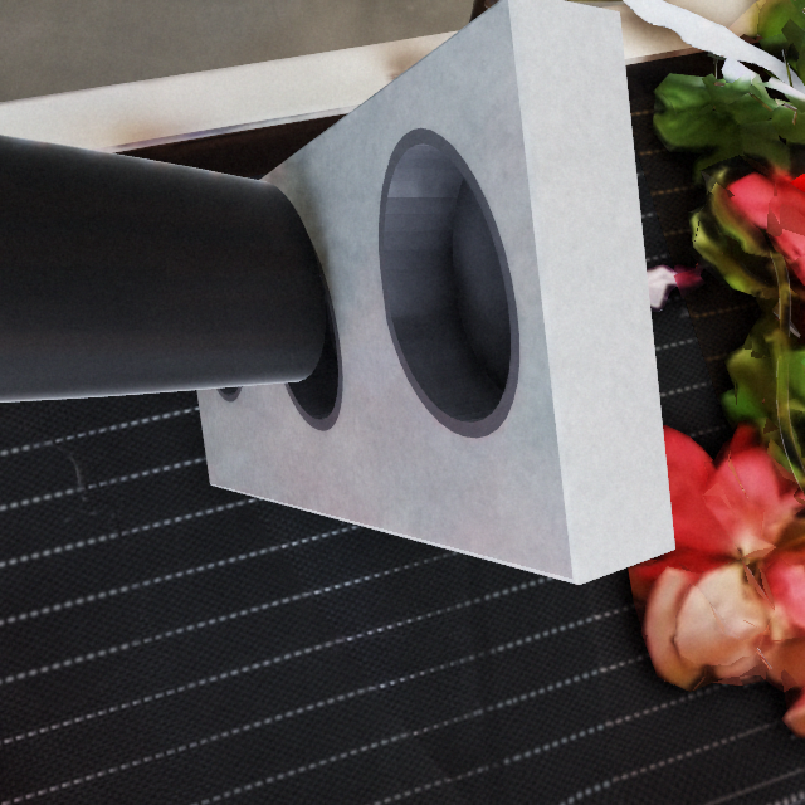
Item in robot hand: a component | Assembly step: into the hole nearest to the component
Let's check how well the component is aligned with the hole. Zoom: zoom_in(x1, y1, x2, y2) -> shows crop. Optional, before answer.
zoom_in(0, 50, 480, 530)
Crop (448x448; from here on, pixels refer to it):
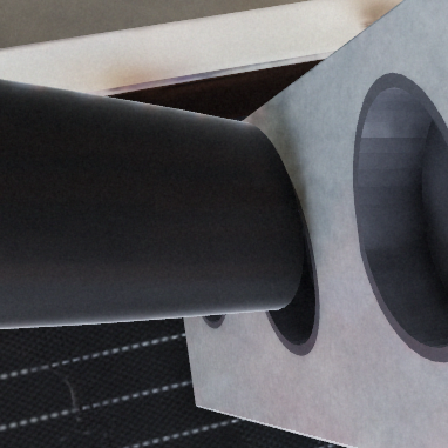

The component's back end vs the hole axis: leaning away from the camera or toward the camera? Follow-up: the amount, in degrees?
11° toward

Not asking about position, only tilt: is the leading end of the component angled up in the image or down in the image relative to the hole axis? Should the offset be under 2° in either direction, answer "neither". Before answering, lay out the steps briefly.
Leading end at (261, 217)
30 mm back along its center line: (135, 211)
If it were straight, that would be at (127, 224)
The difference has a component of 11.9 px up in the image
At about 4.98 px/mm, that's 11.9 / 4.98 = 2.4 mm
Its back end leans asin(2.4 / 30) = 5° that way, so its leading end points down in the image
Answer: Down

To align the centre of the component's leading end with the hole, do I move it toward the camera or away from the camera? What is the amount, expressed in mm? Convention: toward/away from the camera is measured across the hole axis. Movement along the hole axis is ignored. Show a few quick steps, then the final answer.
Leading end at (261, 217), hole at (279, 252)
Gap along the axis ≈ 4.8 mm
Pushed straight in, it lands at (280, 216)
Its miss has a component of 3.8 px toward the camera
Scale that way ≈ 1.77 px/mm
Offset = 3.8 / 1.77 = 2.1 mm
Answer: 2.1 mm away

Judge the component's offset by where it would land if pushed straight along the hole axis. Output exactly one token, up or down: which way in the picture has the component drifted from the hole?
up

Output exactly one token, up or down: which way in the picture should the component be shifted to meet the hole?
down
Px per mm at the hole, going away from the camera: 1.7
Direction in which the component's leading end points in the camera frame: [0.73, -0.07, 0.68]
